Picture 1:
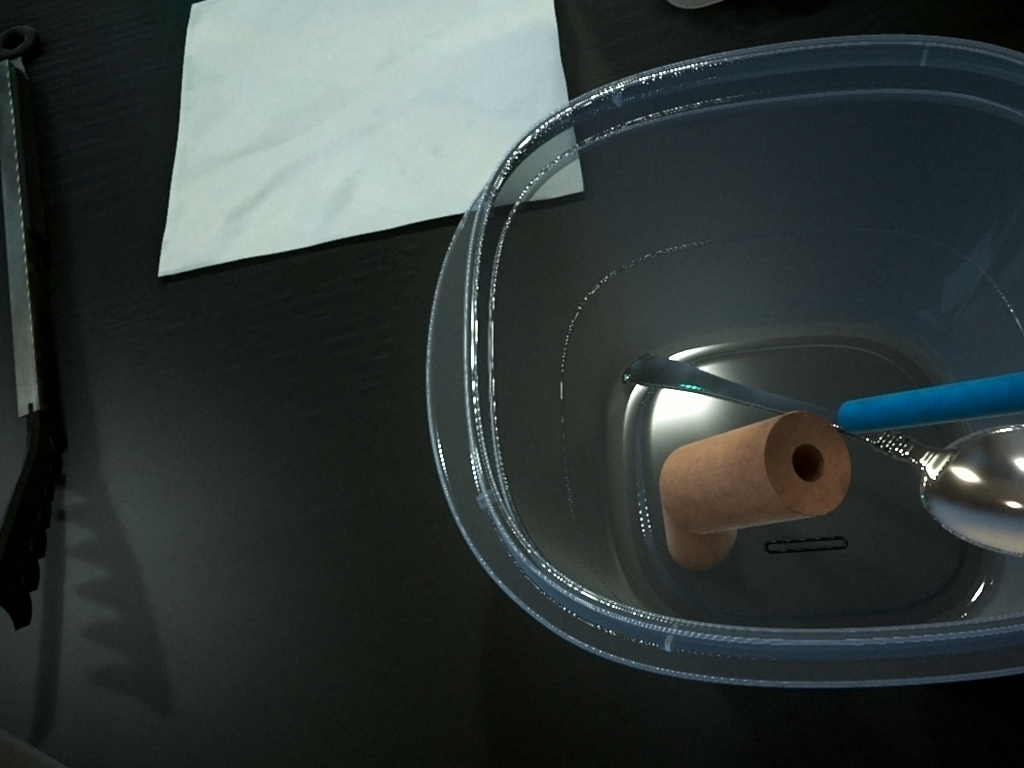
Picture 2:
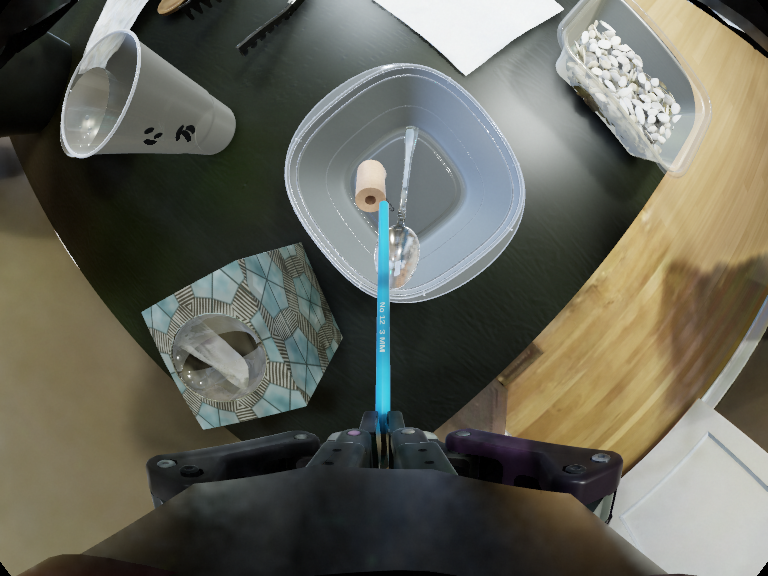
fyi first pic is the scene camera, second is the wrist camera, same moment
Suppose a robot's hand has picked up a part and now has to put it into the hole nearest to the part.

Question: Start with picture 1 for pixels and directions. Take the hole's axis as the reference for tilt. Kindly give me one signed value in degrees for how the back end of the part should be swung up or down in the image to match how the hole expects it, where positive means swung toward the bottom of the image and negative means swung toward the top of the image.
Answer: -5.4°
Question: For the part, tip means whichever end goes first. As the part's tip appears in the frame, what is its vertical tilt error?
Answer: Tip tilted up
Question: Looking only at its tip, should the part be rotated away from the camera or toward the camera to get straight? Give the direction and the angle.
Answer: Away from the camera, 1.8°
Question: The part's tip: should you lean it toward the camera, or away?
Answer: away
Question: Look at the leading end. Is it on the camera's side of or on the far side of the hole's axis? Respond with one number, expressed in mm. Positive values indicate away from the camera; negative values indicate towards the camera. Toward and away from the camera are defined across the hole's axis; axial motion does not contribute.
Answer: 7.2
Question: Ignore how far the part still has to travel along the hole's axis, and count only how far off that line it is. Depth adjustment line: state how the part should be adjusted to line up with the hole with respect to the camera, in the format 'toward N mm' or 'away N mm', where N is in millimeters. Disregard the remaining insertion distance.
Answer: toward 7.2 mm
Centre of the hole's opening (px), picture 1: (808, 462)
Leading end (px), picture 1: (848, 417)
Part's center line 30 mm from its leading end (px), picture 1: (961, 401)
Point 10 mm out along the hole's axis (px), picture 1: (838, 455)
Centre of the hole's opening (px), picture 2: (370, 200)
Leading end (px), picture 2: (383, 203)
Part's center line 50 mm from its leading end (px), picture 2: (383, 254)
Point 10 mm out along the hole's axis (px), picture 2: (370, 207)
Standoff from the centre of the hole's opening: 8.1 mm
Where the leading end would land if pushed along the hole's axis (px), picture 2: (383, 197)
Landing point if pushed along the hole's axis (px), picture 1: (824, 424)
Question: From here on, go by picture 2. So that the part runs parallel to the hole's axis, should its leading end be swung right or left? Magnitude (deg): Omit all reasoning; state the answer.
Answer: Left, 1.5 degrees
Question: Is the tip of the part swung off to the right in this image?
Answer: Yes.
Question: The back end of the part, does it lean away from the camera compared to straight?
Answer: Yes
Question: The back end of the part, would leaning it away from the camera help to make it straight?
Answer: No
